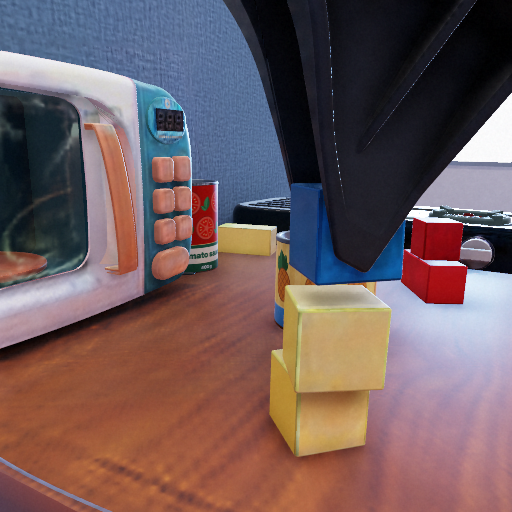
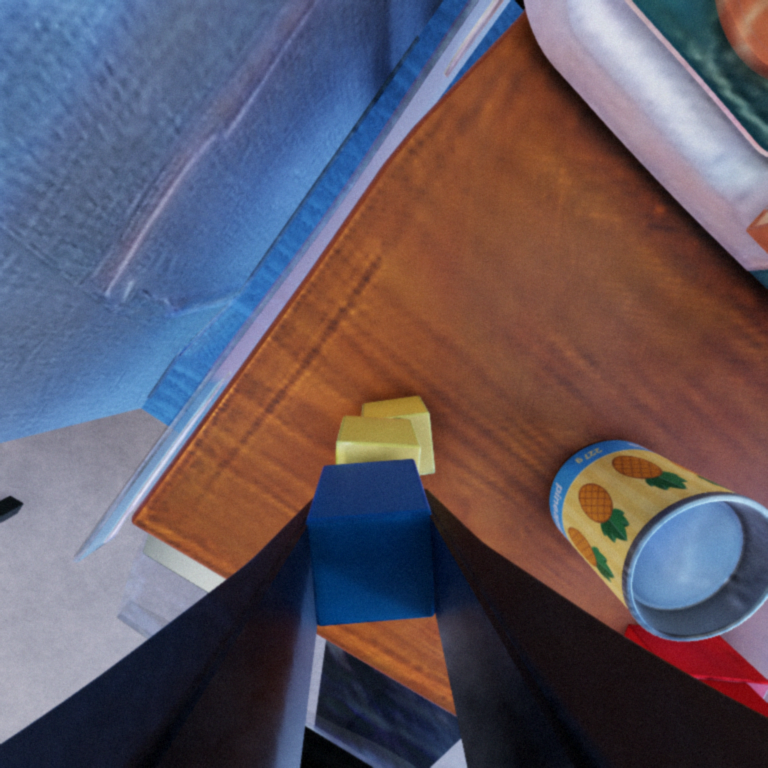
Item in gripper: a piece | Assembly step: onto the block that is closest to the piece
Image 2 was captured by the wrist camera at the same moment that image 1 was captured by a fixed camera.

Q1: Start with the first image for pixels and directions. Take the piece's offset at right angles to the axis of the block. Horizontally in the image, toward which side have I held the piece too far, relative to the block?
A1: The right.
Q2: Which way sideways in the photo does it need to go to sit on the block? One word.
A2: left
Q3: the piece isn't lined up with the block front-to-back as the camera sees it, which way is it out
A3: forward, toward the camera
